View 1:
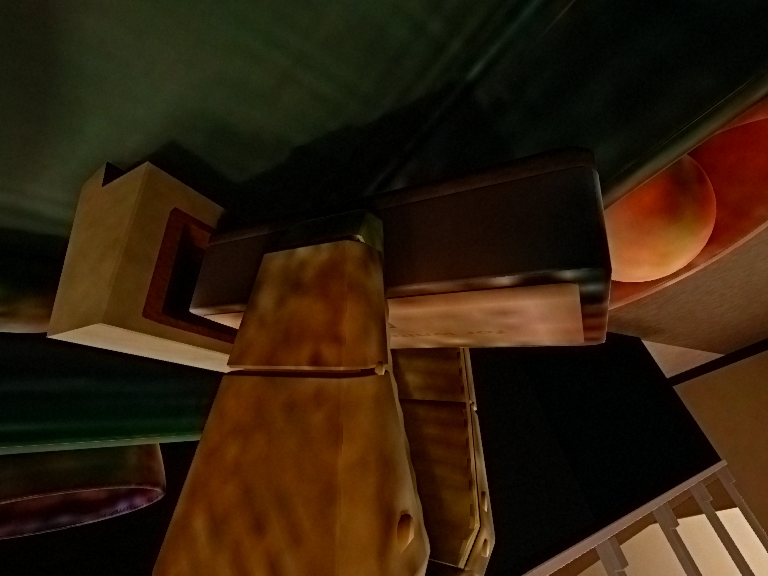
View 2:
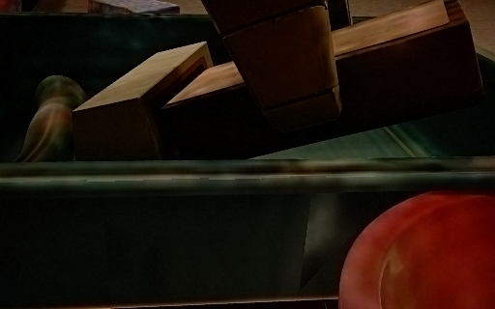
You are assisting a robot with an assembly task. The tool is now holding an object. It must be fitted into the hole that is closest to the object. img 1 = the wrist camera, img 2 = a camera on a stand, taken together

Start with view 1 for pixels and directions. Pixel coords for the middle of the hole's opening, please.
(250, 297)

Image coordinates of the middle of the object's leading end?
(260, 299)

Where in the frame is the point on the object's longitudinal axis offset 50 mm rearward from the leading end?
(364, 288)

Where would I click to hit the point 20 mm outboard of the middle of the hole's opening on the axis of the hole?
(287, 288)

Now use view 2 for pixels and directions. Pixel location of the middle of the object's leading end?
(195, 117)

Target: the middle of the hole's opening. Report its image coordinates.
(193, 116)

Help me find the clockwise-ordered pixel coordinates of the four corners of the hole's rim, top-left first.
(156, 105), (202, 62), (221, 125), (182, 181)

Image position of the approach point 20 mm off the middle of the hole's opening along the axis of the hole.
(232, 109)

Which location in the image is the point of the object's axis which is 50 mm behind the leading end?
(295, 89)

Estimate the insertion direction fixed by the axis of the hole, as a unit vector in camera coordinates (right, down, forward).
[-0.94, 0.16, 0.30]

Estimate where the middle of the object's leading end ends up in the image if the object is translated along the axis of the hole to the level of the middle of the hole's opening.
(190, 118)

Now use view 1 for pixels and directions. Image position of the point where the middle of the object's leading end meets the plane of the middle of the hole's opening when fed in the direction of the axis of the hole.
(256, 300)

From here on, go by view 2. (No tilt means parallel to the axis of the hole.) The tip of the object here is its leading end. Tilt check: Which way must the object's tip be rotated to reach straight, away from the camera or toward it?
The tip must be rotated 3° toward the camera.

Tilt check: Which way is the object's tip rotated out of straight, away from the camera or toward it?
The tip is rotated 3° away from the camera.

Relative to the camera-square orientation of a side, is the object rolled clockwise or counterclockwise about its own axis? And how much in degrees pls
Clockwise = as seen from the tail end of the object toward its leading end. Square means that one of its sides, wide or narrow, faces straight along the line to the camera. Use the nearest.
Counterclockwise, 14 deg

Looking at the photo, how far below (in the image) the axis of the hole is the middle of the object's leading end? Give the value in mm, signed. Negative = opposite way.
0.4

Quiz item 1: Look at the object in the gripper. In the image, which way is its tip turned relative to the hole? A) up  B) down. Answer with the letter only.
B

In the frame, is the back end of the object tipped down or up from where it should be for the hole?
up

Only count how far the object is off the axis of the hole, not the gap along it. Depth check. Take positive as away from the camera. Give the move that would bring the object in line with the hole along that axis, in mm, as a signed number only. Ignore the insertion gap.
+3.2

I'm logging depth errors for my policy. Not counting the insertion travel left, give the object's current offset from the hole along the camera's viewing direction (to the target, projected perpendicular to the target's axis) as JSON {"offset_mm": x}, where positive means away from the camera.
{"offset_mm": -3.2}

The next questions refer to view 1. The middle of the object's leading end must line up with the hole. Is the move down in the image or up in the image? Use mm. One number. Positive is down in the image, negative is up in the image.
-2.0
